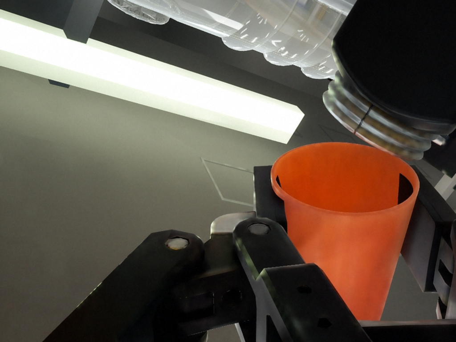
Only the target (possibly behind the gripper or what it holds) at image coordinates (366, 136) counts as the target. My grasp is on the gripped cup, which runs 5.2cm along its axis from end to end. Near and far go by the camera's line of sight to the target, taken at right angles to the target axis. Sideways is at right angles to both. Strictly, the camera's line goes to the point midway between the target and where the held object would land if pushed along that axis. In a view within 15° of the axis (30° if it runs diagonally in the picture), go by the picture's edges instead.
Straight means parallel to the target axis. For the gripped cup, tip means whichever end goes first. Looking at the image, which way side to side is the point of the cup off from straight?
Left

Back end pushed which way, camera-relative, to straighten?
Toward the camera.

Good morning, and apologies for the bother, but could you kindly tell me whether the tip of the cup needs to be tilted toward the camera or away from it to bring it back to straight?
Away
